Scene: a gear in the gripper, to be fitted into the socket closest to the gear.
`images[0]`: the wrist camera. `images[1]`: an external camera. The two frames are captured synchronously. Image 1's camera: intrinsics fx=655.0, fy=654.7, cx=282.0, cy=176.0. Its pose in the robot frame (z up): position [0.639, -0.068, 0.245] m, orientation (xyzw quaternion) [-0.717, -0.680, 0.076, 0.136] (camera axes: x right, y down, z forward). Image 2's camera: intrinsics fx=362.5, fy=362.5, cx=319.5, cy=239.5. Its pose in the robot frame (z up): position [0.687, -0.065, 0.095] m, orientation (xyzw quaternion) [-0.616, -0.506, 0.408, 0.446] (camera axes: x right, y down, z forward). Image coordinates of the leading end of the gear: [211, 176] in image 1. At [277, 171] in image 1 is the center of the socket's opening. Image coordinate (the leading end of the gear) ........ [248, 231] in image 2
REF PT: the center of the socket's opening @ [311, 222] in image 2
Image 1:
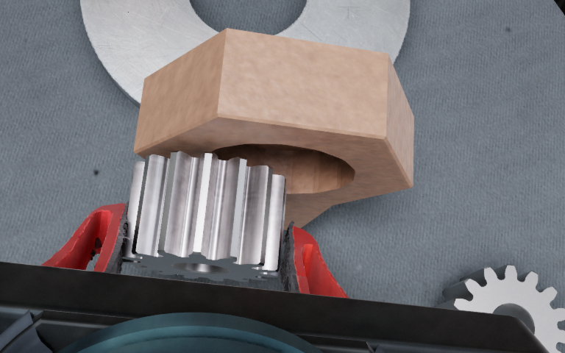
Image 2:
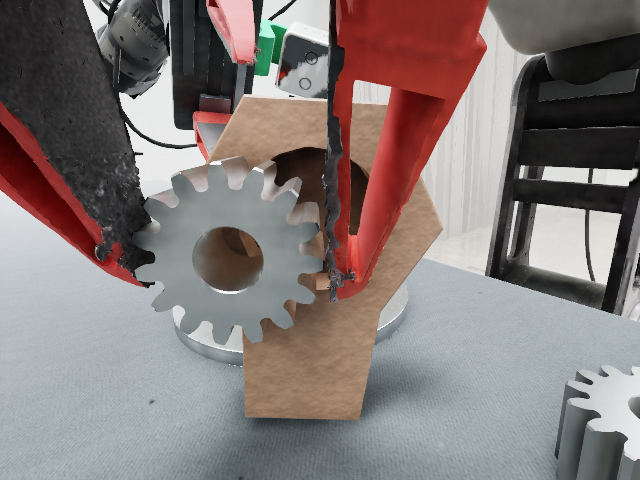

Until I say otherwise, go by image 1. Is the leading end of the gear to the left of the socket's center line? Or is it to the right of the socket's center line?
left
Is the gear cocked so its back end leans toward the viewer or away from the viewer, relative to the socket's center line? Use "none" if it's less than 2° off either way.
none
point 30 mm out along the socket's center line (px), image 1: [269, 278]
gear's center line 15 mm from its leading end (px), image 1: [205, 229]
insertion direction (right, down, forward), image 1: [0.07, -0.95, 0.30]
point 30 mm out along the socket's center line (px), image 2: [311, 253]
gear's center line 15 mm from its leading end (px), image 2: [237, 246]
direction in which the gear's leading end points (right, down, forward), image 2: [-0.01, -0.27, 0.96]
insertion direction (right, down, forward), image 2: [-0.02, -0.27, 0.96]
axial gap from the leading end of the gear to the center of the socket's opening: 3 mm
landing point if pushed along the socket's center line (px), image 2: [250, 229]
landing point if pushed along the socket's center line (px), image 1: [212, 166]
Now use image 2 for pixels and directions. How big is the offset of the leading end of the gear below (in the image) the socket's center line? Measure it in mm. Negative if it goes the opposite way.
2
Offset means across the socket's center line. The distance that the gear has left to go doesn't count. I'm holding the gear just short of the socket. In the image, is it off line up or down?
down
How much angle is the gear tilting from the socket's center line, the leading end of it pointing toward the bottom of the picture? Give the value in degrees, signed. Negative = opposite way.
-0.2
